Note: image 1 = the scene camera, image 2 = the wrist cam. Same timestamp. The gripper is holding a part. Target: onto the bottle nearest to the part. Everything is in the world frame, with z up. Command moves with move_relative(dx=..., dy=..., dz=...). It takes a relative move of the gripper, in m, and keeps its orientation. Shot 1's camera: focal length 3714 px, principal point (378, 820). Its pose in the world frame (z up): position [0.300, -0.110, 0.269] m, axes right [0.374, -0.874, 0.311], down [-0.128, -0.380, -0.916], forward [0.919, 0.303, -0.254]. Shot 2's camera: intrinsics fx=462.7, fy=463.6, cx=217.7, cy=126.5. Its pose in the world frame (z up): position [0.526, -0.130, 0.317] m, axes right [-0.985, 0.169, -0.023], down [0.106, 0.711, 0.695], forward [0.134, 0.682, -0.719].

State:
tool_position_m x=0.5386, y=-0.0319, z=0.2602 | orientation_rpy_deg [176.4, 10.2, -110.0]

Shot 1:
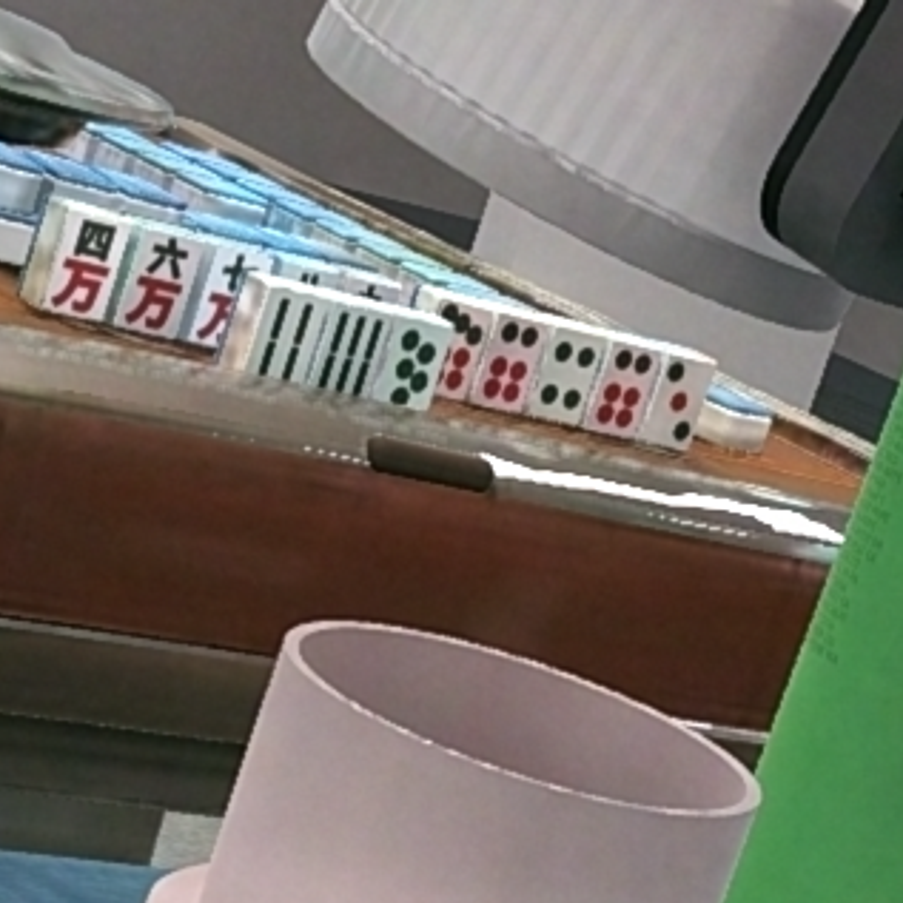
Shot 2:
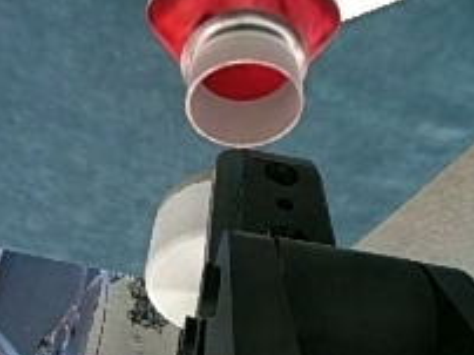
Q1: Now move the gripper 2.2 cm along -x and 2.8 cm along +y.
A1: move_relative(dx=-0.0220, dy=0.0280, dz=0.0000)
